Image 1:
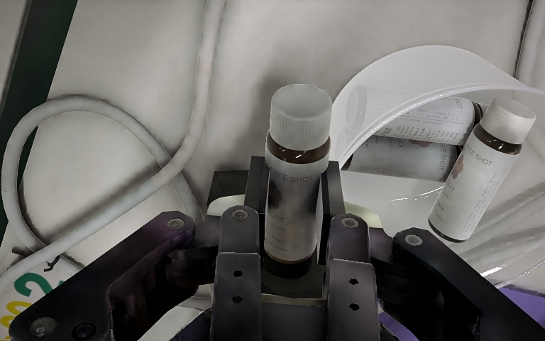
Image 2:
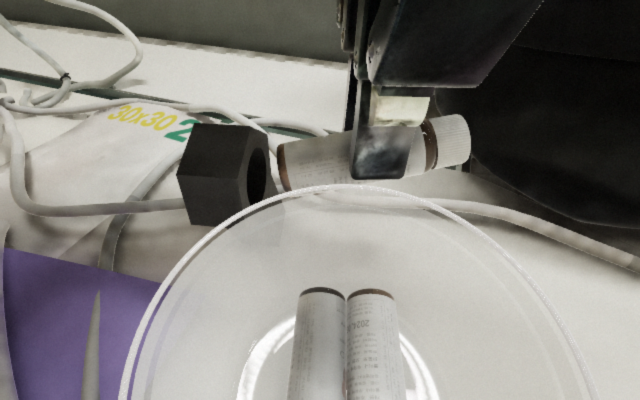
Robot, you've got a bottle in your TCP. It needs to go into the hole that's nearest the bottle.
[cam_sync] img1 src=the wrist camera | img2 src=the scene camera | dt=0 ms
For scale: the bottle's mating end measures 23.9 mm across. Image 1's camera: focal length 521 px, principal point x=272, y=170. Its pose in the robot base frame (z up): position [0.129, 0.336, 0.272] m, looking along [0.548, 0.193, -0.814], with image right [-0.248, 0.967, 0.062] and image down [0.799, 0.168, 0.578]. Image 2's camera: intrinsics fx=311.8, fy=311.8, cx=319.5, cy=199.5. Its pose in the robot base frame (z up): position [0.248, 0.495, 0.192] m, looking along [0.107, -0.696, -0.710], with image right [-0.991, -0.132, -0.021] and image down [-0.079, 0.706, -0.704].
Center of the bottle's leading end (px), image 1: x=288, y=244
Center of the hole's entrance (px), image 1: x=283, y=256
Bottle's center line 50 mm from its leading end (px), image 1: x=296, y=160
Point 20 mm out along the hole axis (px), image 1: x=294, y=223
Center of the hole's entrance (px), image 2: x=257, y=178
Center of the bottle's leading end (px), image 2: x=282, y=171
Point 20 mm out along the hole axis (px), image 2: x=301, y=181
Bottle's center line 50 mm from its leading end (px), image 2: x=395, y=150
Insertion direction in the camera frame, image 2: [-0.99, -0.08, 0.11]
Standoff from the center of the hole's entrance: 11.6 mm
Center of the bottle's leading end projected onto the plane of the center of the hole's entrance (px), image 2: x=256, y=169
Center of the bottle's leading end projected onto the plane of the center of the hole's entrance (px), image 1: x=282, y=262

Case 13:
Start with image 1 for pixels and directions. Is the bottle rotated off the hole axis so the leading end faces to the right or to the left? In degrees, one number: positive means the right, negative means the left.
9.3

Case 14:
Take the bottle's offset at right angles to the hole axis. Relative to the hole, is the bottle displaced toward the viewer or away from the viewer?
Toward the viewer

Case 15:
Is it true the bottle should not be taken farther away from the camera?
No

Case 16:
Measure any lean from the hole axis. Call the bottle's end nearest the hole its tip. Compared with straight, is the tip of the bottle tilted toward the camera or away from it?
The tip is tilted 11.8° away from the camera.

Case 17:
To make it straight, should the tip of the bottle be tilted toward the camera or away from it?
The tip should be tilted 11.8° toward the camera.

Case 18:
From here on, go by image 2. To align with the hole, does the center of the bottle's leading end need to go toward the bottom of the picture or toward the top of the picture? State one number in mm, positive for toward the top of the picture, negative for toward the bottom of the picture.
-3.8
